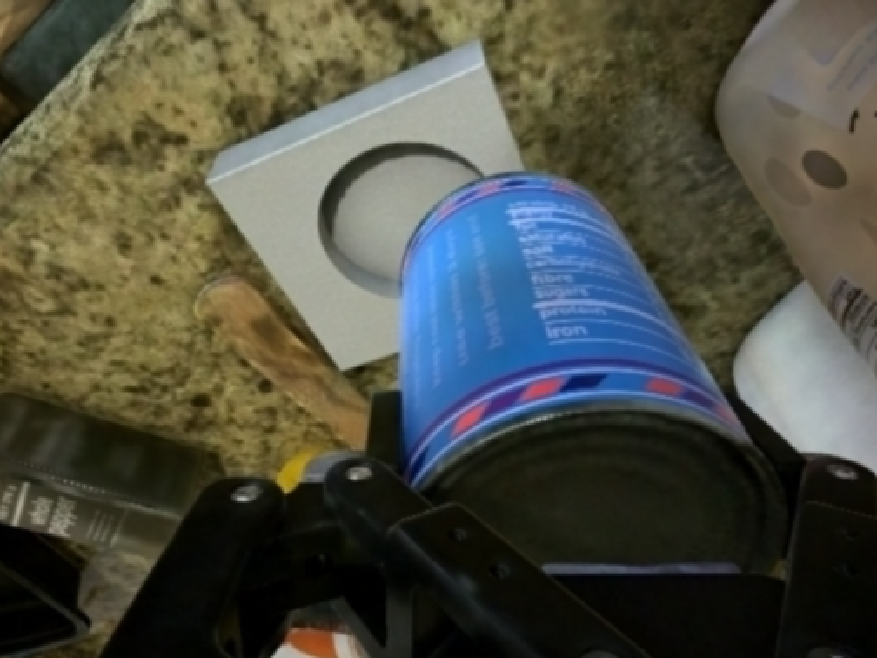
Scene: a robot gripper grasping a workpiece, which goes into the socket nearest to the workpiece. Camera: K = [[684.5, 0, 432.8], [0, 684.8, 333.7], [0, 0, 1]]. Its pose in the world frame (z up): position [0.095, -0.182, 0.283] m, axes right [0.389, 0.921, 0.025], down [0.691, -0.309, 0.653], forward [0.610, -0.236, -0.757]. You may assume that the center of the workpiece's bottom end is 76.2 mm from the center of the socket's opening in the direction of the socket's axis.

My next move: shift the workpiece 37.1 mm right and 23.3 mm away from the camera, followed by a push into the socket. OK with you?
No. That move goes the wrong way. Tilt the workpiece's tail end 8 deg away from the camera, pivoting on its leading end. Move the workpiece 37.1 mm left and 23.3 mm away from the camera. Then push it straight in.
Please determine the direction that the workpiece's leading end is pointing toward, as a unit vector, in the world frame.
[0.13, -0.06, -0.99]
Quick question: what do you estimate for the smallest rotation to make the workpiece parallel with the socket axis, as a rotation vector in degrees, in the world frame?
[3, 7, 0]
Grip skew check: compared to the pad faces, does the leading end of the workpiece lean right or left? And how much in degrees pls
Left, 1 deg
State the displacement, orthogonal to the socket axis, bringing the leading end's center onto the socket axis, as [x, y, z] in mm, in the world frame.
[11.0, -42.4, 0.0]
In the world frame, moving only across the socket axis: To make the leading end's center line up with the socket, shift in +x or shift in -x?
+x
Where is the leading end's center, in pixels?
[514, 281]
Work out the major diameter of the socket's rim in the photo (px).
183 px
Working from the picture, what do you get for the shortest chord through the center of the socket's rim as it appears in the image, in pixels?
157 px
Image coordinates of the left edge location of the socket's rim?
[319, 236]
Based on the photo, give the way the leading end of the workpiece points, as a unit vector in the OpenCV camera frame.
[-0.03, -0.54, 0.84]
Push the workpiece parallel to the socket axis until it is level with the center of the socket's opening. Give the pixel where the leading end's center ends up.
[492, 171]
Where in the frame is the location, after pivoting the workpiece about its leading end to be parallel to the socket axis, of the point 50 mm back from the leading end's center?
[535, 390]
